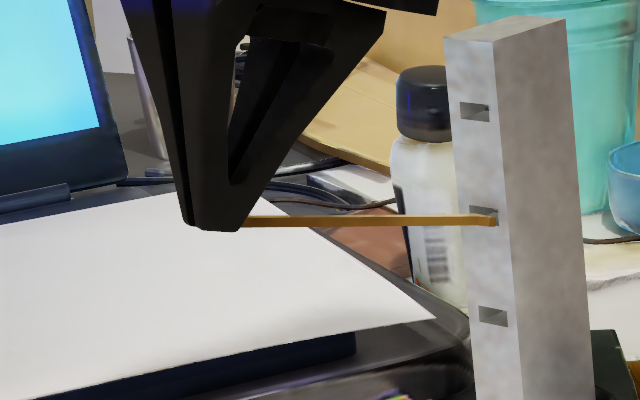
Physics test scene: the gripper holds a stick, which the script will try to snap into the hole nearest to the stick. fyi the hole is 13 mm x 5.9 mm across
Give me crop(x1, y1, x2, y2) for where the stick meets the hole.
crop(370, 170, 510, 310)
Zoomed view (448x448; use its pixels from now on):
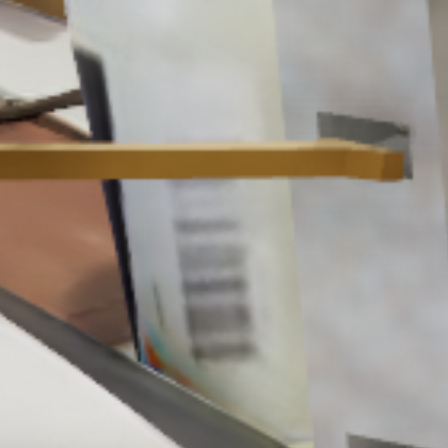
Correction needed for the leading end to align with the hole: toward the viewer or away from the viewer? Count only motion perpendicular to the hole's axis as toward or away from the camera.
away
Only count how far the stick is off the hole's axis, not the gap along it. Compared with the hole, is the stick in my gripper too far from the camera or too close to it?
It's too close to the camera.
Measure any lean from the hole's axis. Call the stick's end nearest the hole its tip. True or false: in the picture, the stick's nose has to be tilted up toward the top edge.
True
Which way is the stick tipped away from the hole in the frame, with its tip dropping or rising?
dropping
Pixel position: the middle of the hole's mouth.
(364, 145)
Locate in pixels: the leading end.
(370, 159)
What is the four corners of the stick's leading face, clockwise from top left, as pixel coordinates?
(338, 138), (405, 152), (402, 181), (335, 167)
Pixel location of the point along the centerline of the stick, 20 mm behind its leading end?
(230, 161)
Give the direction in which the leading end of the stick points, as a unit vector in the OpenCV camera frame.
[0.76, 0.00, 0.65]
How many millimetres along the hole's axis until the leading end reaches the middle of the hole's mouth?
3.1 mm
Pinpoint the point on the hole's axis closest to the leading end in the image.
(344, 153)
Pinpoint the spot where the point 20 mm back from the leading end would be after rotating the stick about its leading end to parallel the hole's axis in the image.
(239, 211)
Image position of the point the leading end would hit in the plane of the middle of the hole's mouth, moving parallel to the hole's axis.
(390, 152)
